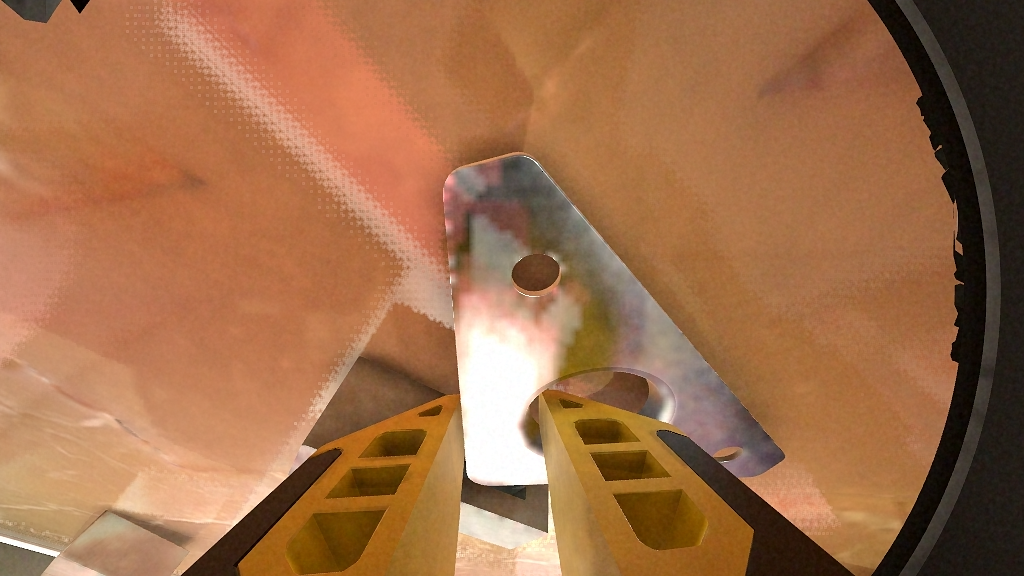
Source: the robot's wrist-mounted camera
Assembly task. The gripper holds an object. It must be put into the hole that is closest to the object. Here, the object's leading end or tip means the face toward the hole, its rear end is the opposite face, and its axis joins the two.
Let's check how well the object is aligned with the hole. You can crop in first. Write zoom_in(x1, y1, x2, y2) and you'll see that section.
zoom_in(310, 126, 760, 576)
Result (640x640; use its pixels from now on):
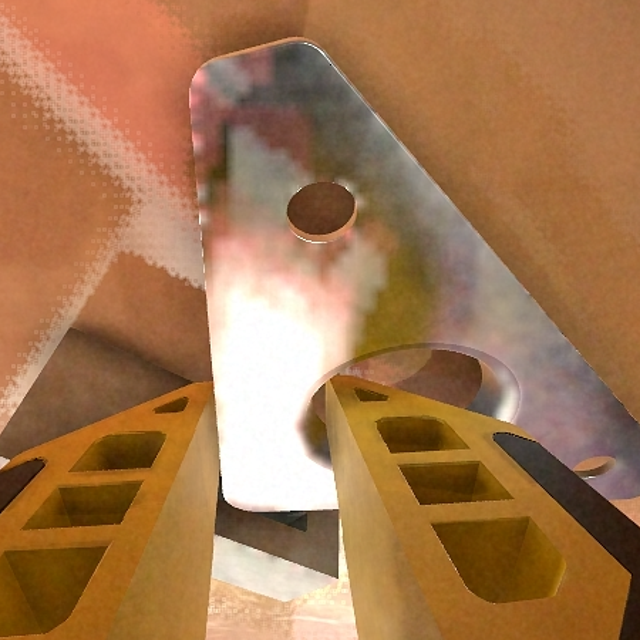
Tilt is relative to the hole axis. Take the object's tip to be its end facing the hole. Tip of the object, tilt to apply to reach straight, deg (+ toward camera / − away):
-15°
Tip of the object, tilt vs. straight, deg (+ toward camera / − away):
15°
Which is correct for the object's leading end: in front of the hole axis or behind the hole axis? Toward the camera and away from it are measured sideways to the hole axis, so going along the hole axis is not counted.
in front
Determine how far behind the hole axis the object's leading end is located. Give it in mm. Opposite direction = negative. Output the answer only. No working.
-5
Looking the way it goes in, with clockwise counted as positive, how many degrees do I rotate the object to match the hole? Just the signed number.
+6
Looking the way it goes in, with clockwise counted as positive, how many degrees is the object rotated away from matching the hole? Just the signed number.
-6
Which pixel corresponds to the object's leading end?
(235, 503)
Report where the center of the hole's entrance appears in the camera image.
(247, 499)
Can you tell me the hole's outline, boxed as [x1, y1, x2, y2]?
[179, 464, 307, 533]
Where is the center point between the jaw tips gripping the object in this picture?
(273, 399)
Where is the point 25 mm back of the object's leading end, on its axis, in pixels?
(316, 461)
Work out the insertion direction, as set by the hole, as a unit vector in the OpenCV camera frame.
[-0.53, 0.65, 0.54]
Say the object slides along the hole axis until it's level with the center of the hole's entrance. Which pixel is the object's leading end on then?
(229, 508)
